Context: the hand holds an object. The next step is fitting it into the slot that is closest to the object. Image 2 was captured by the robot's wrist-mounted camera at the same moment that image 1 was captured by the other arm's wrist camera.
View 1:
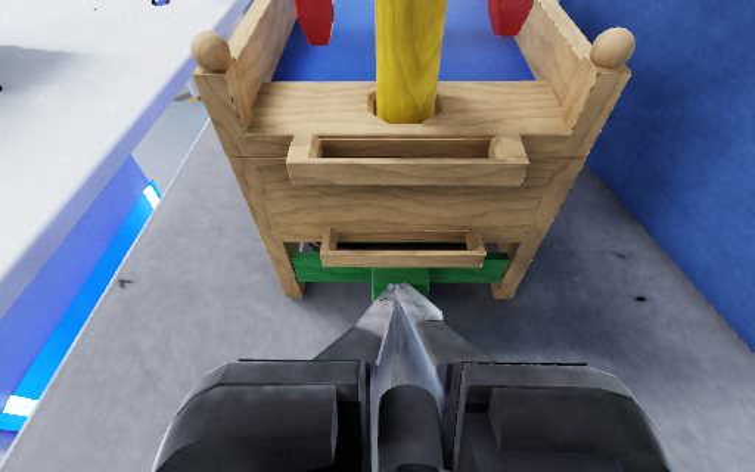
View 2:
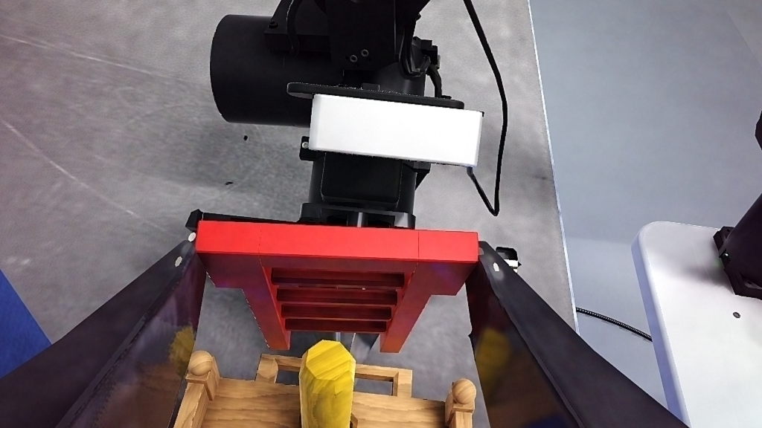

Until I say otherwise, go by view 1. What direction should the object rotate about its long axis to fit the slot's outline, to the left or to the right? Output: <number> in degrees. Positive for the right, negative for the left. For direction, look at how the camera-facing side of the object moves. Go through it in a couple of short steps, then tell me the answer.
Across its lower end, its midline runs from [308, 45] to [516, 35]
Matched to the slot, that would run from [309, 44] to [519, 35]
So it's rolled about 5° to the right
=> -5
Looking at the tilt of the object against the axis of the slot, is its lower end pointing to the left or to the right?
Right
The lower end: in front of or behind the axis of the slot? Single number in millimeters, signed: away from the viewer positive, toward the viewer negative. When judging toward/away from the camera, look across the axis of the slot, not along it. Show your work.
View 1: lower end at [413, 40], slot at [406, 145]
View 2: lower end at [335, 344], slot at [334, 377]
Let g be the gap along the axis, d the offset away from view 1's camera, and s the offset to the right in view 1
s ≈ 0.3 mm
In view 1 it looks 21.3 mm out along the axis: 0.8 g + 0.6 d = 21.3
In view 2 it looks 11.6 mm out along the axis: 0.44 g - 0.89 d + 0.14 s = 11.6
Solving: g = 26.5 mm, d = 0.1 mm
=> 0.1
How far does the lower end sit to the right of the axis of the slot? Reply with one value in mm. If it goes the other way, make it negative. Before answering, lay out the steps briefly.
Lower end at [413, 40], slot at [406, 145]
Gap along the axis ≈ 26.4 mm
Pushed straight in, it lands at [407, 144]
Its miss has a component of 1.1 px to the right
Scale that way ≈ 3.77 px/mm
Offset = 1.1 / 3.77 = 0.3 mm
=> 0.3
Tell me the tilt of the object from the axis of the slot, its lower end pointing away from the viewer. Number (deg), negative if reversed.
-17
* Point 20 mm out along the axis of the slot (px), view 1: [410, 70]
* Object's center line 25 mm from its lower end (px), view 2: [335, 328]
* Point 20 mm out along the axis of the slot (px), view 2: [335, 352]
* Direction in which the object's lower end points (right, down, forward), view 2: [-0.08, 0.42, 0.91]
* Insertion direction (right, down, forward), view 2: [-0.08, 0.67, 0.74]
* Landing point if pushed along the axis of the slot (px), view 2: [333, 377]
